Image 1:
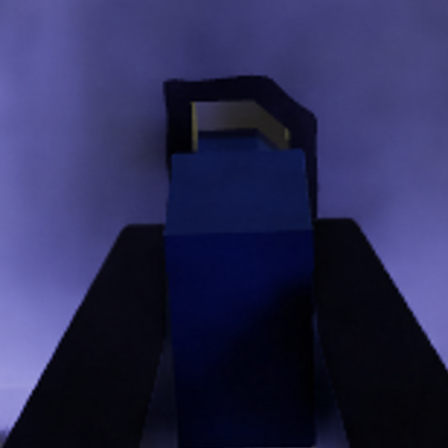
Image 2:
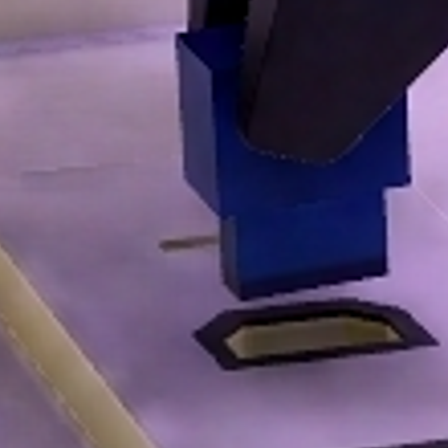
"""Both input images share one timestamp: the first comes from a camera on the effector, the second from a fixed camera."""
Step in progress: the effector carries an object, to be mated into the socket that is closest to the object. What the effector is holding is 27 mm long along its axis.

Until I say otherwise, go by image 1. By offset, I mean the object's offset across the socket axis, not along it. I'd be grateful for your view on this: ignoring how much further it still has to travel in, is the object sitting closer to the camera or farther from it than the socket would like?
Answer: closer

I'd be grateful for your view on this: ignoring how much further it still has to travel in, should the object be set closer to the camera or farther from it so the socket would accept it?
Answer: farther

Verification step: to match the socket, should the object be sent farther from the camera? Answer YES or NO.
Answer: YES

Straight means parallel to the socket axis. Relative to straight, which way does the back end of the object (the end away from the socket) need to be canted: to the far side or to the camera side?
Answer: Far side

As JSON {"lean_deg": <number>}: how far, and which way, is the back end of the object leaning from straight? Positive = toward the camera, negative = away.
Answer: {"lean_deg": 4}
